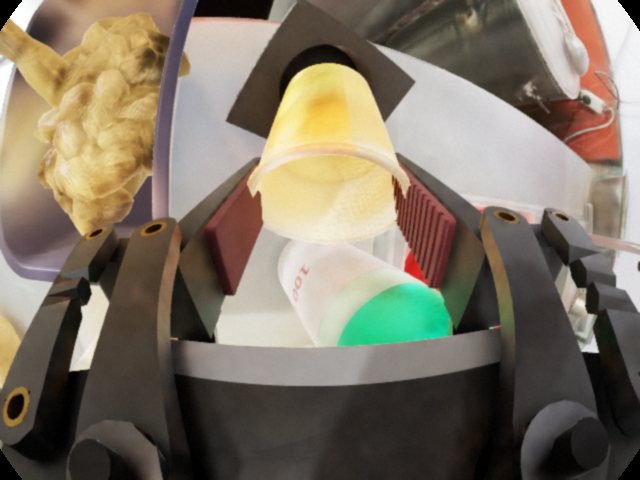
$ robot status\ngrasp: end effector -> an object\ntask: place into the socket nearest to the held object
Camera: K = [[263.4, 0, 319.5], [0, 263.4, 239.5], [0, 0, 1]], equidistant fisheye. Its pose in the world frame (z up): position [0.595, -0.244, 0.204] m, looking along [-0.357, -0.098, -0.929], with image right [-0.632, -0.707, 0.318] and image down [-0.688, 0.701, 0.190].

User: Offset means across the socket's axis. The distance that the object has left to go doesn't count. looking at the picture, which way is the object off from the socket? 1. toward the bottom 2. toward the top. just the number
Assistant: 1
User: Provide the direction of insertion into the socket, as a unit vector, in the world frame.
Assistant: [0.34, -0.39, -0.86]
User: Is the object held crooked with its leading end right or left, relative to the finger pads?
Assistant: Right
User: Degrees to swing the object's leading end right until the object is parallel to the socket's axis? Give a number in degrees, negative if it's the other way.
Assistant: -12
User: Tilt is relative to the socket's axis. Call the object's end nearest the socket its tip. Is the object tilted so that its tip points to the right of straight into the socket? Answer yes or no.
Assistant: yes
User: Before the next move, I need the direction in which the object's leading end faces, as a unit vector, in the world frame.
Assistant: [0.45, -0.68, -0.57]
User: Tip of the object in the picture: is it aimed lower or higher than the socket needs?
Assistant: higher
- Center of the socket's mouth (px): [328, 90]
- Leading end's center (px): [328, 98]
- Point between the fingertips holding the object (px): [327, 176]
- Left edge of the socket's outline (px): [279, 93]
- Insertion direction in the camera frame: [-0.21, -0.67, 0.71]
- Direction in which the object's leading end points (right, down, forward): [0.02, -0.90, 0.44]
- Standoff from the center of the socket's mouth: 11 mm
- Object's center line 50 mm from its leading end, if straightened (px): [360, 127]
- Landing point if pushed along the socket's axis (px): [323, 94]
